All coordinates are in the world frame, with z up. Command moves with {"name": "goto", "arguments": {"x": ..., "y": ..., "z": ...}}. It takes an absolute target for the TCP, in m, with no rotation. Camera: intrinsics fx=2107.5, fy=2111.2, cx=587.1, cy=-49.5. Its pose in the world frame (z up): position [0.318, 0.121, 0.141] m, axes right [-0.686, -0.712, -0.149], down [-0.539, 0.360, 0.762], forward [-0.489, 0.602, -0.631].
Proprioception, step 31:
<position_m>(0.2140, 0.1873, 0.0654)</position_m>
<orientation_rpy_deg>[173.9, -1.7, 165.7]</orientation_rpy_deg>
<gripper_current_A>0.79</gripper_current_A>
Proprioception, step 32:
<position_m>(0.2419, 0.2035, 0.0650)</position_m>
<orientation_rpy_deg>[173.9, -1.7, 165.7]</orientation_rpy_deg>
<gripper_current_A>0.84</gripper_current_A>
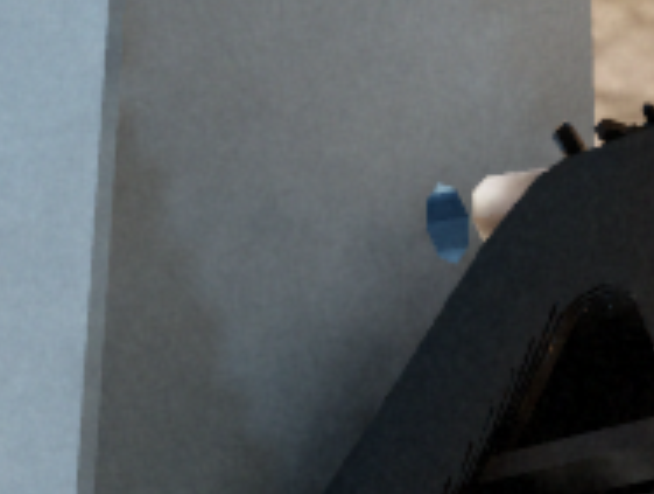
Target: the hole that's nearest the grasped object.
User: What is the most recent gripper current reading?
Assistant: 0.84 A
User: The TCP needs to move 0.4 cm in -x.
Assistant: {"name": "goto", "arguments": {"x": 0.2379, "y": 0.2035, "z": 0.0650}}
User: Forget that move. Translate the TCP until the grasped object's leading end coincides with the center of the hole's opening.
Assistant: {"name": "goto", "arguments": {"x": 0.2425, "y": 0.2068, "z": 0.0652}}
